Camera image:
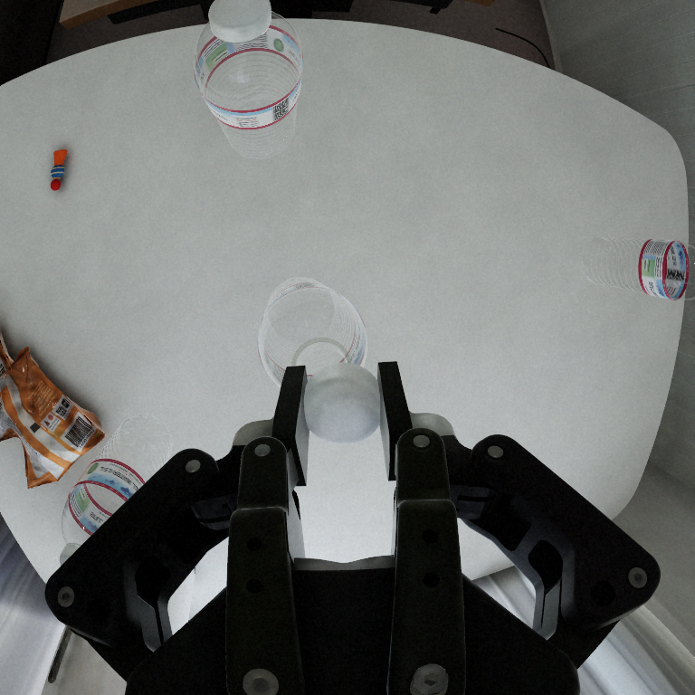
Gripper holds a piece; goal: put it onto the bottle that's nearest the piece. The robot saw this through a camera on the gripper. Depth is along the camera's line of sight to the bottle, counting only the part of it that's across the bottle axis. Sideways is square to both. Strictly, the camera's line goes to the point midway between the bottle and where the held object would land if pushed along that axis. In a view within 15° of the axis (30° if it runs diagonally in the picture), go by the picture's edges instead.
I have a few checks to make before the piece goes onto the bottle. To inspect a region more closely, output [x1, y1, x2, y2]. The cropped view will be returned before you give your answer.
[270, 290, 420, 440]
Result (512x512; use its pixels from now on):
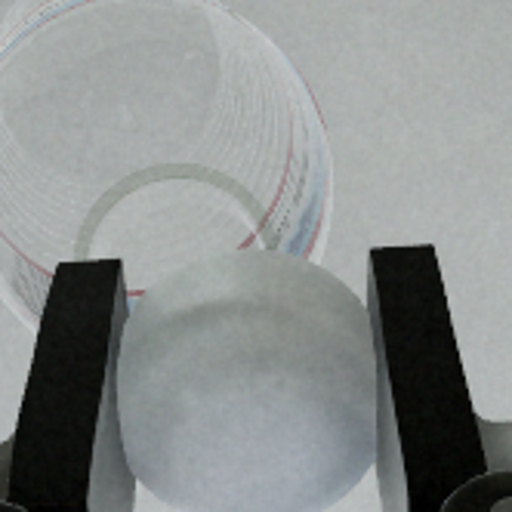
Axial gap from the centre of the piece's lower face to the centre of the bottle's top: 2.55 cm
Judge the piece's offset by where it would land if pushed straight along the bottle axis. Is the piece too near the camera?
No
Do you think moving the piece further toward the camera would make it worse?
No
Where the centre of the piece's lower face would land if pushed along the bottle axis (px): (213, 289)
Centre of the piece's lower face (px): (249, 368)
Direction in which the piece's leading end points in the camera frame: [-0.01, -0.36, 0.93]
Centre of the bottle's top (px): (186, 290)
